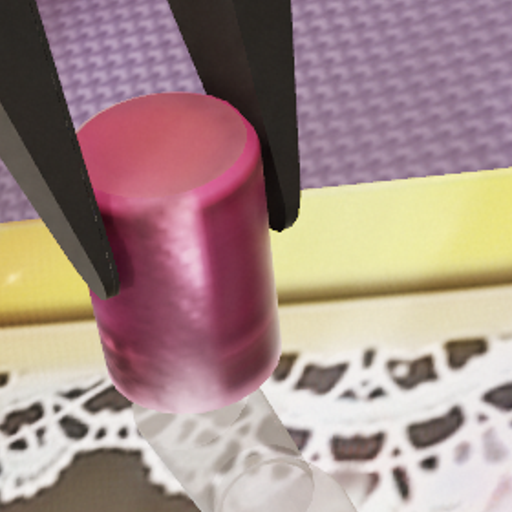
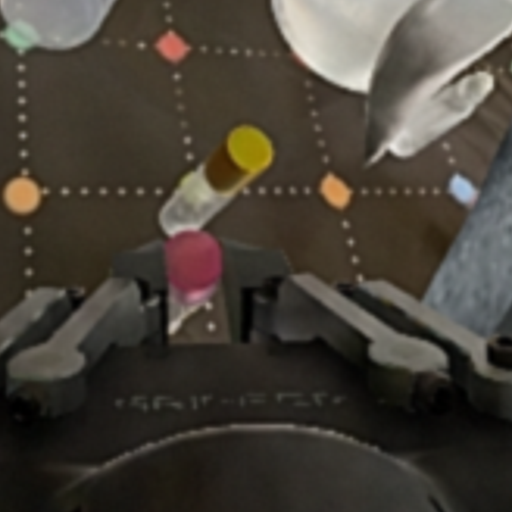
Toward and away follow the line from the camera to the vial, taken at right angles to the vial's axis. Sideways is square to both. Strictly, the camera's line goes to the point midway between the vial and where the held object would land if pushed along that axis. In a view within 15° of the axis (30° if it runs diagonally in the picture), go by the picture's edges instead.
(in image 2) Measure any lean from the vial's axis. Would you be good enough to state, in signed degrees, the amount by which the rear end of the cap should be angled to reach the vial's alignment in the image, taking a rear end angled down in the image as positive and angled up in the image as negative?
-4°
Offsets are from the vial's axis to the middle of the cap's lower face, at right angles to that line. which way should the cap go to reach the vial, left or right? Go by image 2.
right
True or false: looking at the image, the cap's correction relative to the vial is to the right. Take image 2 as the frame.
True
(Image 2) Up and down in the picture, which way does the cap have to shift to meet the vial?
Down
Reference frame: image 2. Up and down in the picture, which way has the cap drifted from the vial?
Up
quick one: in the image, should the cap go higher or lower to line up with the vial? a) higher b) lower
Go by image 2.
b
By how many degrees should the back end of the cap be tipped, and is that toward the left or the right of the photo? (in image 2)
18°, toward the right.
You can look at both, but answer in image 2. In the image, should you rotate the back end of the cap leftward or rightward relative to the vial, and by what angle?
Rightward, 18°
